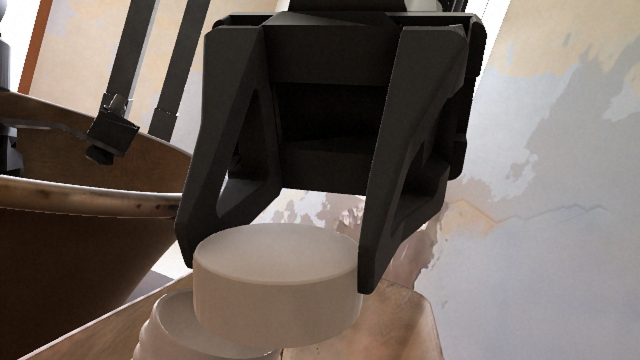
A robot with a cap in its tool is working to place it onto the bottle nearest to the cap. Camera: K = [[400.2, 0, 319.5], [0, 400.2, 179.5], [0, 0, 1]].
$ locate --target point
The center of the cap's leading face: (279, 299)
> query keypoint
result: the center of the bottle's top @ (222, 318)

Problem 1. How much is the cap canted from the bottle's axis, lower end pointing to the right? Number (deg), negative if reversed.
16
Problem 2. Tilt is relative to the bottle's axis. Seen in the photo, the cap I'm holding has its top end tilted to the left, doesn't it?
Yes
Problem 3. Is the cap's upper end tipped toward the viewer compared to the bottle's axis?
Yes
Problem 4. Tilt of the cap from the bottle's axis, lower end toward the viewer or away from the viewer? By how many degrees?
Away, 5 degrees
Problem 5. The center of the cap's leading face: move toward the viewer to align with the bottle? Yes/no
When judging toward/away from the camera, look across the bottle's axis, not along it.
No
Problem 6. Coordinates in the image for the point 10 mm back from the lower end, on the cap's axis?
(280, 261)
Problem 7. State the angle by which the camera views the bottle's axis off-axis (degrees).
62 degrees
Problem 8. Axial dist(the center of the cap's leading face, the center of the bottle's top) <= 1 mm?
No
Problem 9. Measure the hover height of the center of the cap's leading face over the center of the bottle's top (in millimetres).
11.2 mm
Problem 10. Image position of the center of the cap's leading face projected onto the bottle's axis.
(235, 279)
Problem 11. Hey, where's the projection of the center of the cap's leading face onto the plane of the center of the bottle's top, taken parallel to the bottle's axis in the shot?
(265, 339)
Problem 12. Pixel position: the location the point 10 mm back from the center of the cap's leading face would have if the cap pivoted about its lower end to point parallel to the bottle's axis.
(292, 262)
